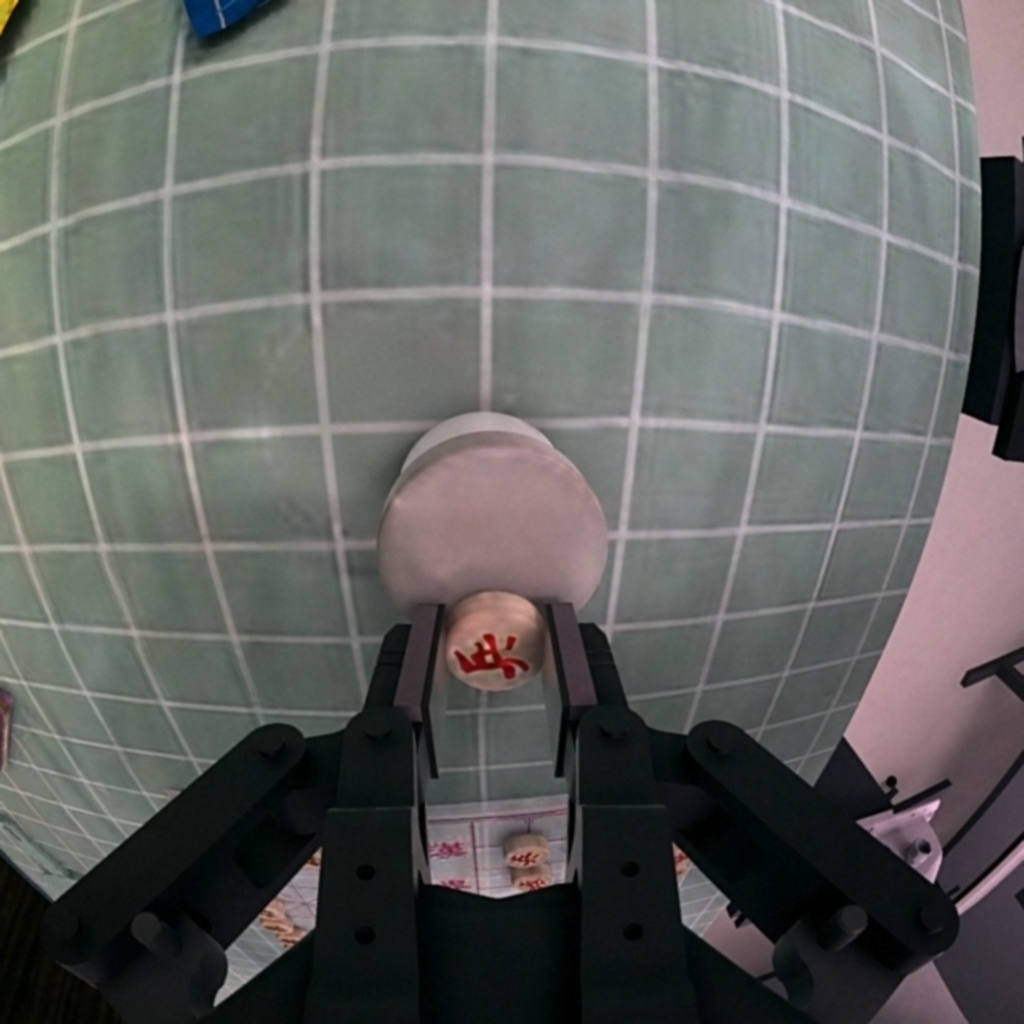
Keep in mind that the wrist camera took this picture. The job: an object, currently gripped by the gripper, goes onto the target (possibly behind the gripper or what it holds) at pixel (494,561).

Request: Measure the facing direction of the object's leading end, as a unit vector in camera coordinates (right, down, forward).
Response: [-0.03, -0.42, 0.91]

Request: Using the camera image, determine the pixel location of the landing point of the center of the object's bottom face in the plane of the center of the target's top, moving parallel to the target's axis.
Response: (494, 626)

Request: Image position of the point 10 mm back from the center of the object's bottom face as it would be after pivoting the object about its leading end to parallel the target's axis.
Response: (498, 655)

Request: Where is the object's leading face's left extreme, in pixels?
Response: (446, 635)

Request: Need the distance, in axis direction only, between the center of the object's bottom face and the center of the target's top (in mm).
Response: 2

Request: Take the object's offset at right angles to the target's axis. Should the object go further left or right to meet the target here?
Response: right

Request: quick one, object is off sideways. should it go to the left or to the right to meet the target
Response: to the right

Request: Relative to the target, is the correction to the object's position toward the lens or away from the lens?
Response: Toward the lens

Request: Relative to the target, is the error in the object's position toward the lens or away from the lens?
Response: Away from the lens

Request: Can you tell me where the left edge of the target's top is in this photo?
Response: (380, 578)

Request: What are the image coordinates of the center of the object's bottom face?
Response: (495, 630)

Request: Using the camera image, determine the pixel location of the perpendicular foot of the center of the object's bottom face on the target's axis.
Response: (495, 564)

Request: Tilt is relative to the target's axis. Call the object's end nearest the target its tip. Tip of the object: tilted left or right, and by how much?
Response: Right by 5°

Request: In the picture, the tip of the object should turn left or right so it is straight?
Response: left

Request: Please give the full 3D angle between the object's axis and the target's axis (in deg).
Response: 5
